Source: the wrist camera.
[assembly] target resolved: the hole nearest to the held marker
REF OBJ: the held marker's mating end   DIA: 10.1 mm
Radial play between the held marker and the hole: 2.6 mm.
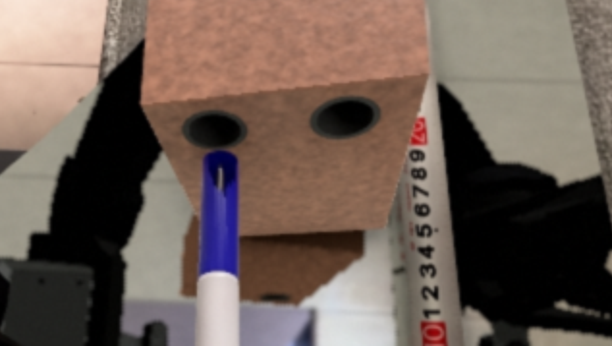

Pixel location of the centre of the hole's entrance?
(214, 131)
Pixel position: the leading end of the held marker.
(220, 162)
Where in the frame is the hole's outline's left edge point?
(188, 130)
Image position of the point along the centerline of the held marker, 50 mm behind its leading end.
(217, 323)
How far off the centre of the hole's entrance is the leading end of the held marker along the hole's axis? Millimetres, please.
11.3 mm
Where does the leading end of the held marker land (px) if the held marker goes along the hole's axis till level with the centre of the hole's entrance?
(221, 127)
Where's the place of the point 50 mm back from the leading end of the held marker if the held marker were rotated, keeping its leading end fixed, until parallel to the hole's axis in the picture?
(215, 335)
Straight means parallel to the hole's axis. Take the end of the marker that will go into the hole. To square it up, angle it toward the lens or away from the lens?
Toward the lens
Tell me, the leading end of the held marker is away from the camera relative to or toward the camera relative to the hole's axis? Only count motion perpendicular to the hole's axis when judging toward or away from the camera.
Toward
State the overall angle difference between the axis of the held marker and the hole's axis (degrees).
10.6°
